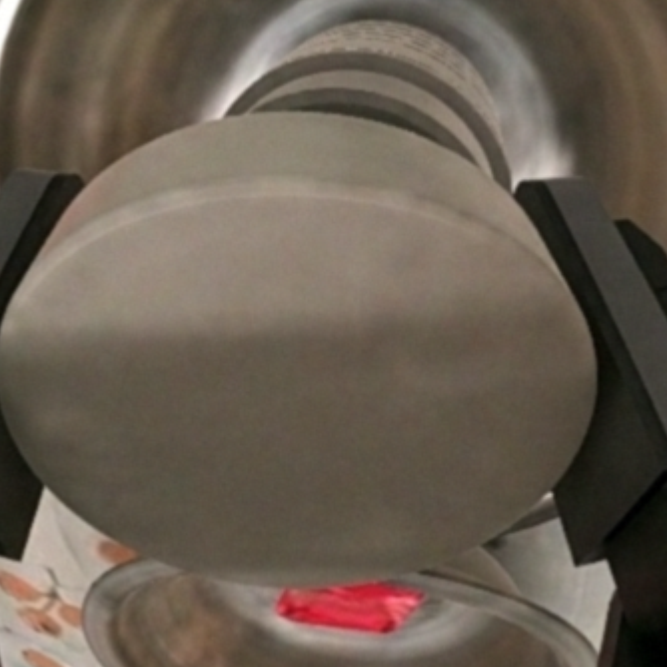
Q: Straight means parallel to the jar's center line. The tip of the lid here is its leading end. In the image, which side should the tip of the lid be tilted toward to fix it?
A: Right
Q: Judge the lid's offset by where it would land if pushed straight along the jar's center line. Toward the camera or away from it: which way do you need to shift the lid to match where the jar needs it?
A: Away
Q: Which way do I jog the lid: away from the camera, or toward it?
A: away
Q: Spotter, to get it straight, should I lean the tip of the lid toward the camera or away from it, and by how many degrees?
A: Away from the camera, 2.7°
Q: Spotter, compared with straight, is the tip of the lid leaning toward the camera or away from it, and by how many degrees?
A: Toward the camera, 2.7°
